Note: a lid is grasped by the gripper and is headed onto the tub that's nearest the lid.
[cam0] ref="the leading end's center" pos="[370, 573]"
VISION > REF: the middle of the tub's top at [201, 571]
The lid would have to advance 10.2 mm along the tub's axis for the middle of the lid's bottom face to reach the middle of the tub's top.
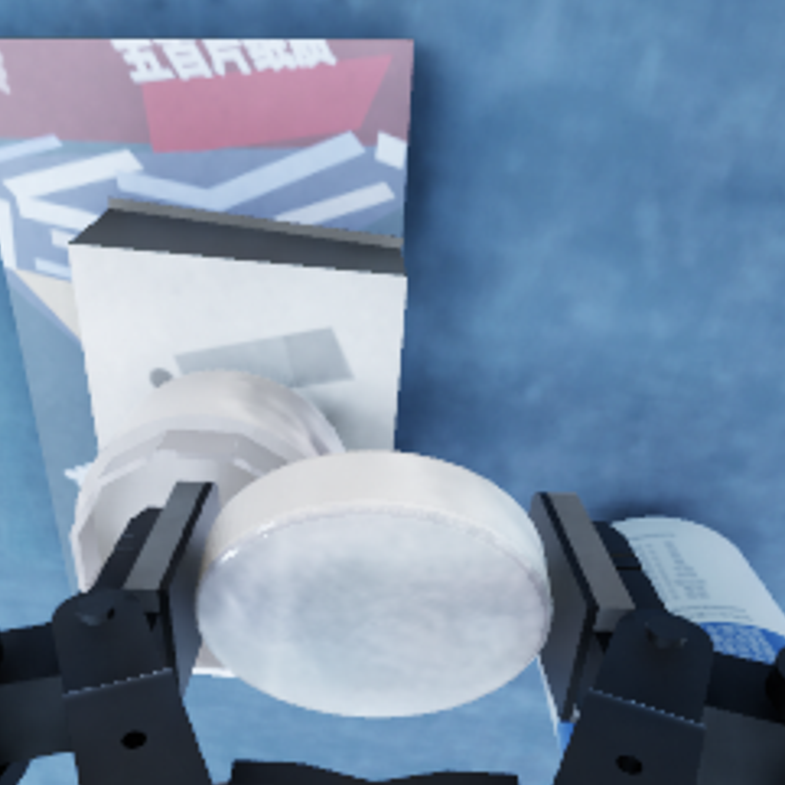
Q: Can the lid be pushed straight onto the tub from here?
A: No. Swing the lid's rear end 4° left and 16° closer to the camera, pivoting on its leading end. Move the lid 30.6 mm left and 14.0 mm farther from the camera. Then slide it straight on.

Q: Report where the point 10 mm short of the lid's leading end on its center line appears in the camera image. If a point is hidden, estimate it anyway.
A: [369, 619]

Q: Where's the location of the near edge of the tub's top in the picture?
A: [217, 450]

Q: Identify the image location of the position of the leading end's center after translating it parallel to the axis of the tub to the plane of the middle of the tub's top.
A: [371, 542]

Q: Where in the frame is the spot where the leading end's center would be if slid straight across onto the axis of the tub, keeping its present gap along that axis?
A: [190, 601]
